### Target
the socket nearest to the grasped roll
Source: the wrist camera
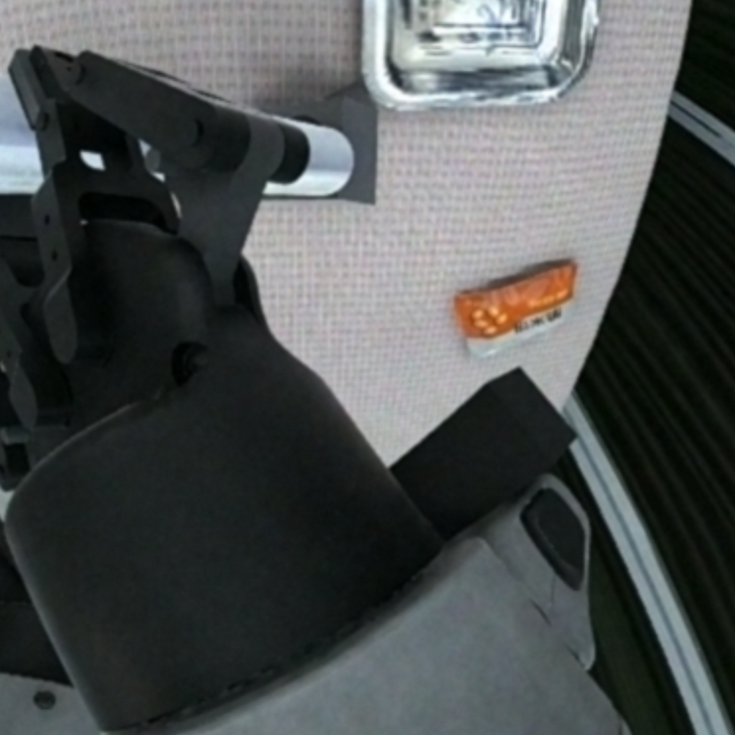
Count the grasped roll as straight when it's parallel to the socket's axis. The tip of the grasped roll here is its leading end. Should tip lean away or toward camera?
toward
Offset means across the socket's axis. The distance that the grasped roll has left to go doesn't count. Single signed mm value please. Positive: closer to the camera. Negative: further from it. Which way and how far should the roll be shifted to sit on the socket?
-24.9
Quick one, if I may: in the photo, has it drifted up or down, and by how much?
Down, 4.3 mm
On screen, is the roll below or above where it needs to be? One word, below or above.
below
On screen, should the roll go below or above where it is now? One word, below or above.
above
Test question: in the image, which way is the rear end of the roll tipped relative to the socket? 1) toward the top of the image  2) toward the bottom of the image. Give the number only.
2
